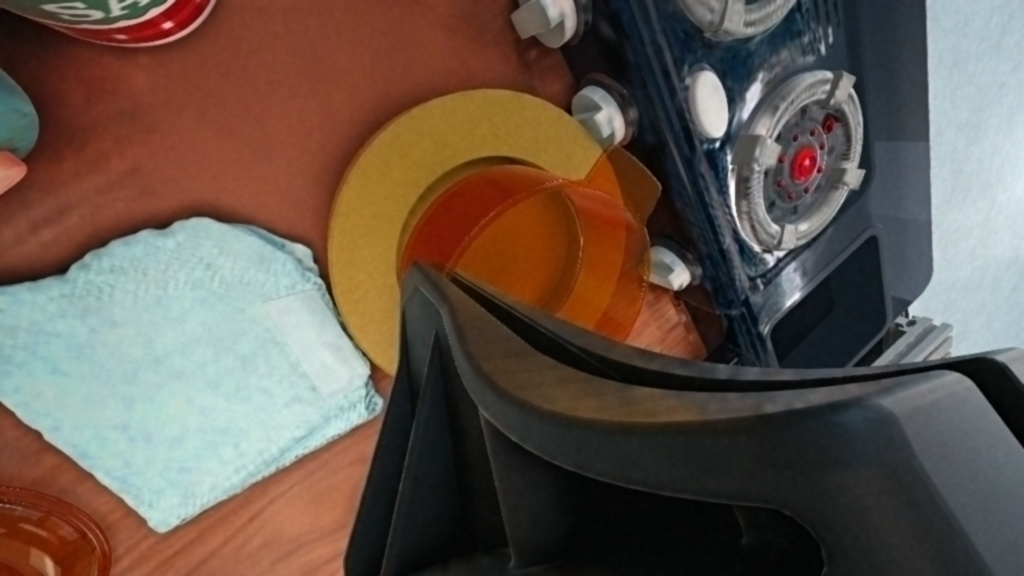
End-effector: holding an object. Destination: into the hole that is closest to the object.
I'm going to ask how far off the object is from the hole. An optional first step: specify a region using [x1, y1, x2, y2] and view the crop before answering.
[290, 70, 640, 420]
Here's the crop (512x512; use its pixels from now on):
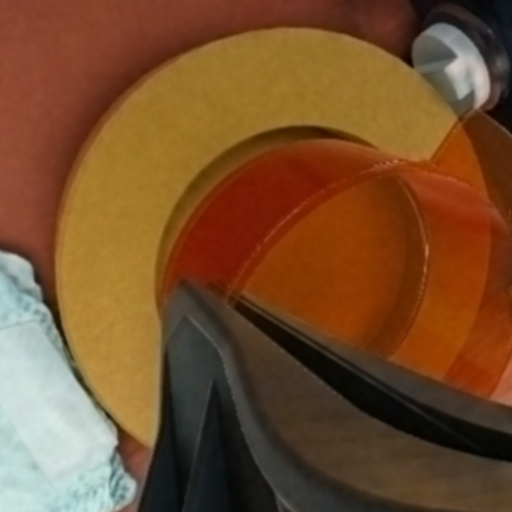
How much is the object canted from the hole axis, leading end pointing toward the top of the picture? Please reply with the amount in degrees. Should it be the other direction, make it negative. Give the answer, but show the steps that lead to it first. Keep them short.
Leading end at (308, 292)
30 mm back along its center line: (368, 340)
If it were straight, that would be at (356, 328)
The difference has a component of 14.5 px toward the bottom of the picture
At about 3.95 px/mm, that's 14.5 / 3.95 = 3.7 mm
Its rear end leans asin(3.7 / 30) = 7° that way, so its leading end points toward the top of the picture
Answer: 7
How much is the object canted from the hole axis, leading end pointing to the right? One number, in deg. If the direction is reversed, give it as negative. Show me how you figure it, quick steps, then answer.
Leading end at (308, 292)
30 mm back along its center line: (368, 340)
If it were straight, that would be at (356, 328)
The difference has a component of 13.2 px to the right
At about 3.85 px/mm, that's 13.2 / 3.85 = 3.4 mm
Its rear end leans asin(3.4 / 30) = 7° that way, so its leading end points to the left
Answer: -7
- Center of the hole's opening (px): (304, 278)
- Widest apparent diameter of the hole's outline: 295 px
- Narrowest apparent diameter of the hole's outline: 264 px
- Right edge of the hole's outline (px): (429, 263)
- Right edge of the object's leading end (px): (427, 270)
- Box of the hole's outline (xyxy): [155, 125, 429, 411]
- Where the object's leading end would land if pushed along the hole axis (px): (289, 278)
